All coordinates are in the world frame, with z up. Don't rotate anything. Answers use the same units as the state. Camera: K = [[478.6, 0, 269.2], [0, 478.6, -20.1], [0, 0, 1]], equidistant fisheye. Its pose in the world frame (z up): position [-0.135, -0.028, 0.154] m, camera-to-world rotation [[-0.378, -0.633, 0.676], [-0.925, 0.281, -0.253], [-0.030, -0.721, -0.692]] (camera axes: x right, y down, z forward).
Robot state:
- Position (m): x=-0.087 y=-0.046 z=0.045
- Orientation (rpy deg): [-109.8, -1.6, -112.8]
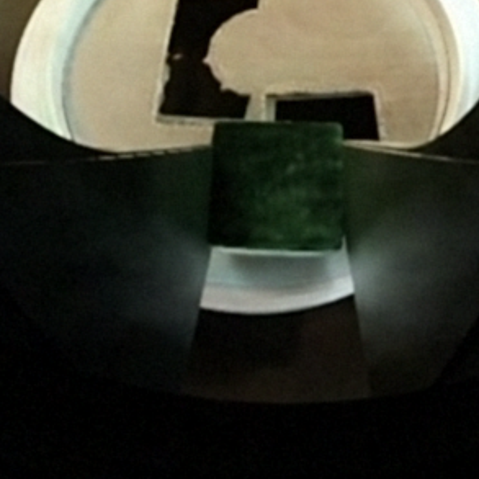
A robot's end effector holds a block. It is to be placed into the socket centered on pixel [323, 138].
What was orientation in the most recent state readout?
[-109.8, -1.6, -112.8]

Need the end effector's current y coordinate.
-0.046
